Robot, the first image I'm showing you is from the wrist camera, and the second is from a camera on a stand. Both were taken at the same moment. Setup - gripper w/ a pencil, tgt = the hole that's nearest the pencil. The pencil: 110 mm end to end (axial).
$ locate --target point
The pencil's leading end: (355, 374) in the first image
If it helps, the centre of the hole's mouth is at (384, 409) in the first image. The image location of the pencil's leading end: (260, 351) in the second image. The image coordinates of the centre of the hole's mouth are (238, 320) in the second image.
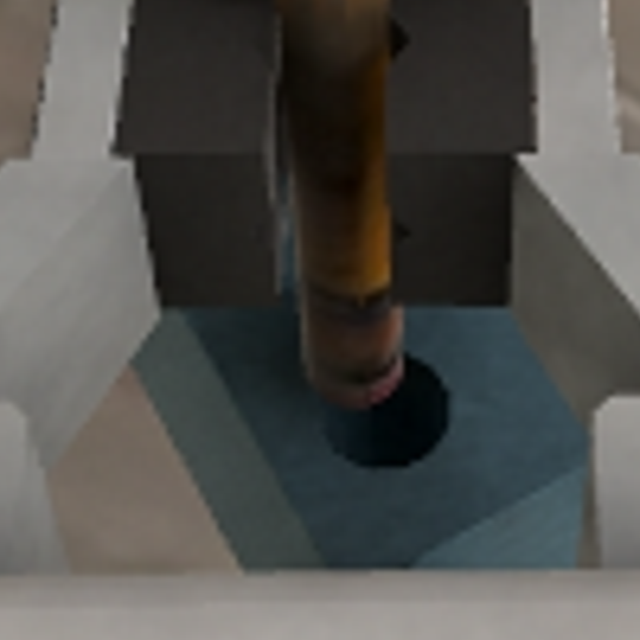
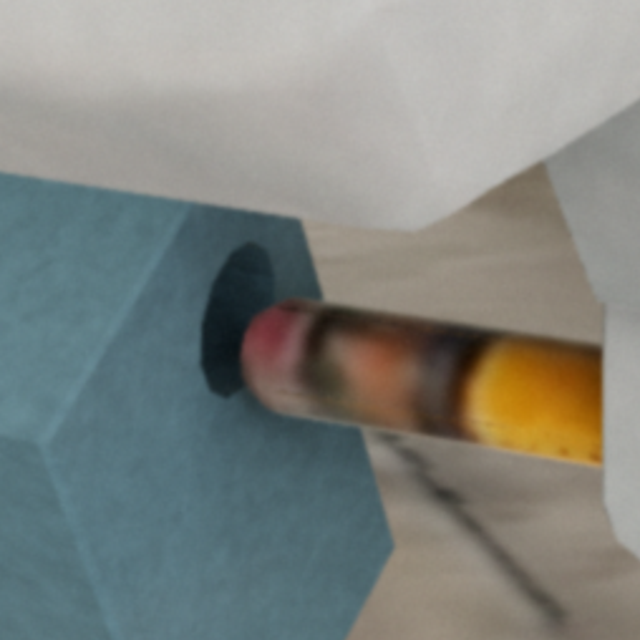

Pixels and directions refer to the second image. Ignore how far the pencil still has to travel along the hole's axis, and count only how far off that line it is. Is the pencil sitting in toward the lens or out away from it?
out
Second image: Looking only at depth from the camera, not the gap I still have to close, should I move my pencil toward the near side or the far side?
Toward the near side.
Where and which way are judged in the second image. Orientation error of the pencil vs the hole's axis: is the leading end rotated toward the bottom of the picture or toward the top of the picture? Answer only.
Down
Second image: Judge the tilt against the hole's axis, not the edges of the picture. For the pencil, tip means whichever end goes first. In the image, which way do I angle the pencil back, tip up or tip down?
Tip up
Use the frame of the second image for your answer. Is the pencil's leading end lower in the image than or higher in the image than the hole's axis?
Lower
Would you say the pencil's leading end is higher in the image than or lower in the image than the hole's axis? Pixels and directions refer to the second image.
Lower
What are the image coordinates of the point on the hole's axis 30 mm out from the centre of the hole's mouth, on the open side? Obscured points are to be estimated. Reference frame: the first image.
(374, 185)
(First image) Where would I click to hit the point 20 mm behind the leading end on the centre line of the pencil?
(348, 243)
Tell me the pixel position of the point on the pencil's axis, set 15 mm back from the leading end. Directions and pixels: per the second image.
(450, 381)
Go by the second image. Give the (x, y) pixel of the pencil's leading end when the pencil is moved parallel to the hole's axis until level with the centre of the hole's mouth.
(253, 349)
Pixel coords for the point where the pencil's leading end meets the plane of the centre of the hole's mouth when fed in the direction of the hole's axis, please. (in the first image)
(355, 378)
